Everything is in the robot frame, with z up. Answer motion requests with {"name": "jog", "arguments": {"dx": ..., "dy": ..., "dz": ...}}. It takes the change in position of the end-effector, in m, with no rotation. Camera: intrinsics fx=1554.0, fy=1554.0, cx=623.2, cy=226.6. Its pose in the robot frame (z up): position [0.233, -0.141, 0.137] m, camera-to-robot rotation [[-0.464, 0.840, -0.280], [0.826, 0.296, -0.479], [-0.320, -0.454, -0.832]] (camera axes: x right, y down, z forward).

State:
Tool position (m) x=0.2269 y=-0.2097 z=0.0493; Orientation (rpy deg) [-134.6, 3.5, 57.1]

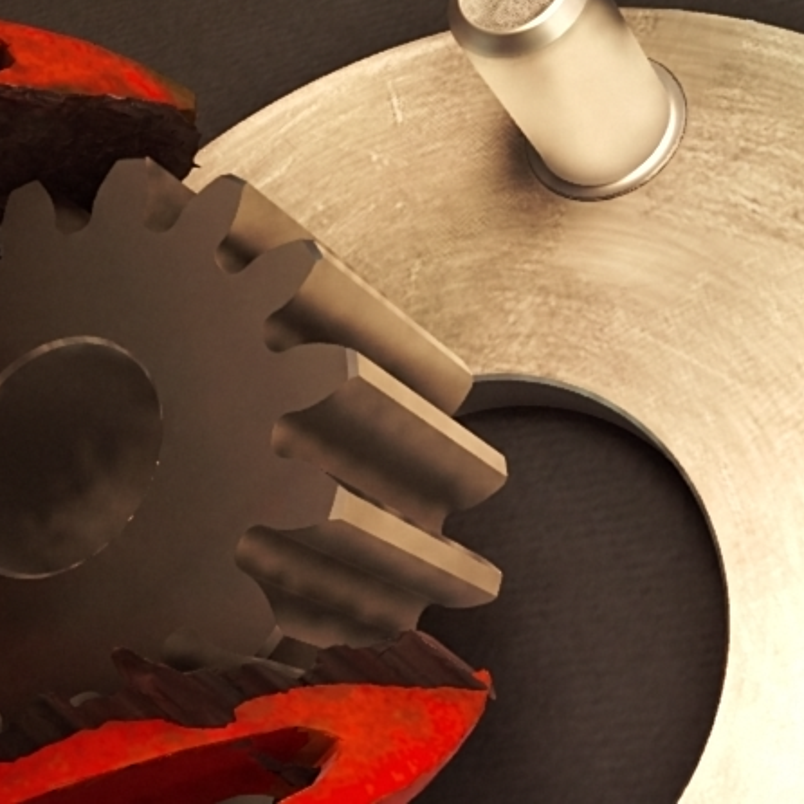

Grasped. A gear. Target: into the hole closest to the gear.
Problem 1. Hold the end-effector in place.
{"name": "jog", "arguments": {"dx": 0.0000, "dy": 0.0000, "dz": 0.0000}}
